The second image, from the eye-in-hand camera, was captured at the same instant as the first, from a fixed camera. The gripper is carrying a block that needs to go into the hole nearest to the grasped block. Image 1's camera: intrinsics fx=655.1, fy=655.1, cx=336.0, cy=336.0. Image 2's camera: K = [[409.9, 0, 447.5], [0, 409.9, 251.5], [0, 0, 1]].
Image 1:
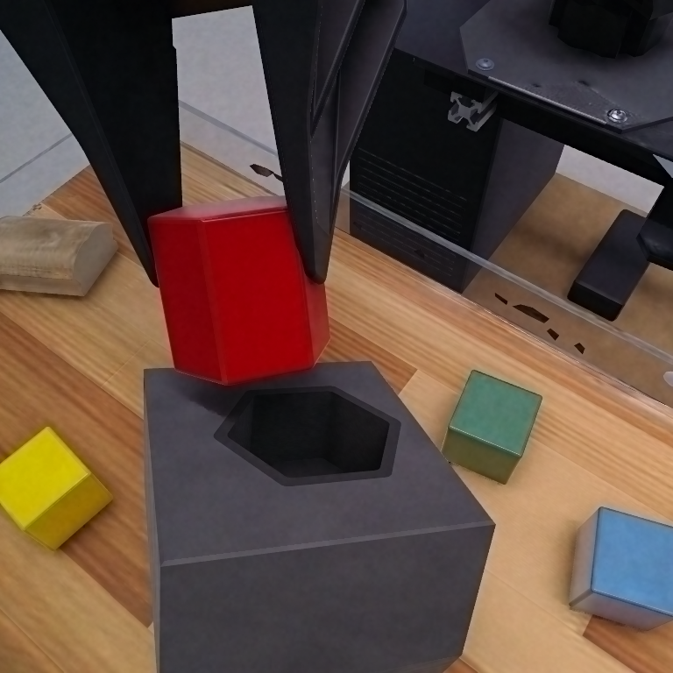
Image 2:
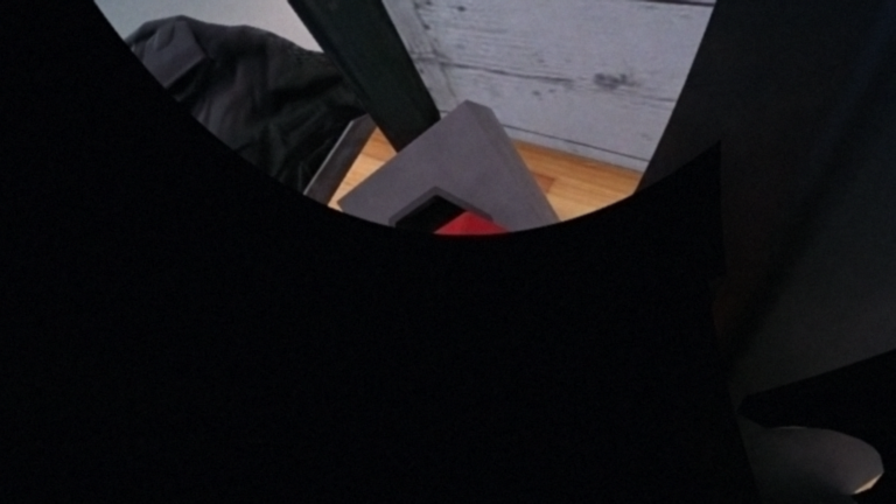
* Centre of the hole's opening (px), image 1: (312, 429)
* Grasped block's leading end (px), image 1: (256, 357)
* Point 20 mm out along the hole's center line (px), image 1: (319, 363)
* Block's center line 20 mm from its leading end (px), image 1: (245, 284)
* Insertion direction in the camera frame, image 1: [-0.11, 0.91, 0.40]
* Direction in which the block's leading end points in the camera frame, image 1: [0.10, 0.95, 0.30]
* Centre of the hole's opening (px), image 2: (440, 248)
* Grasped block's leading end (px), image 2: (471, 266)
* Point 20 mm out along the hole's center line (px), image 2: (422, 260)
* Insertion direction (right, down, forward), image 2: [0.32, -0.24, 0.91]
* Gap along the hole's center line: 17 mm
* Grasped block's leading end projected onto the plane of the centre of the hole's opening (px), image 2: (482, 255)
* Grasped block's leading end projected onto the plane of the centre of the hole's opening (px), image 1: (252, 410)
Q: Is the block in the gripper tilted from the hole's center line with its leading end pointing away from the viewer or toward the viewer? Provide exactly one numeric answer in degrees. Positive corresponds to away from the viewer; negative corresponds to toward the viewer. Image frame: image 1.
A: -7
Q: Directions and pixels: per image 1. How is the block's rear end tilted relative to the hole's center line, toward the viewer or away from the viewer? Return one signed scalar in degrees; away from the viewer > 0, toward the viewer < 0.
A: 7
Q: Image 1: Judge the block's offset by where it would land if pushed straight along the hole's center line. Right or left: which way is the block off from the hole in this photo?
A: It's off to the left.
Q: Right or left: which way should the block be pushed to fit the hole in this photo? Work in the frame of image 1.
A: It should be pushed to the right.
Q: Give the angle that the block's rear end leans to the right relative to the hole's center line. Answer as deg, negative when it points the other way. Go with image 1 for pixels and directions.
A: -12
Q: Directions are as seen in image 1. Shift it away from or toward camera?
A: Toward
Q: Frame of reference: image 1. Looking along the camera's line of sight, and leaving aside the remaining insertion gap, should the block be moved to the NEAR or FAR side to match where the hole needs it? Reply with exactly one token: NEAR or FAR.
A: NEAR
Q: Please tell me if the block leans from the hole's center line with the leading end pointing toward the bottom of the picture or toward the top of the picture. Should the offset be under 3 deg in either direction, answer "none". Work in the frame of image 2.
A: none
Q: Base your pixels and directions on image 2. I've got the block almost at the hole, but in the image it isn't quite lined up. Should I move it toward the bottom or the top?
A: top
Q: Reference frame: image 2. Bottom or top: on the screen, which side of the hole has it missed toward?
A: bottom
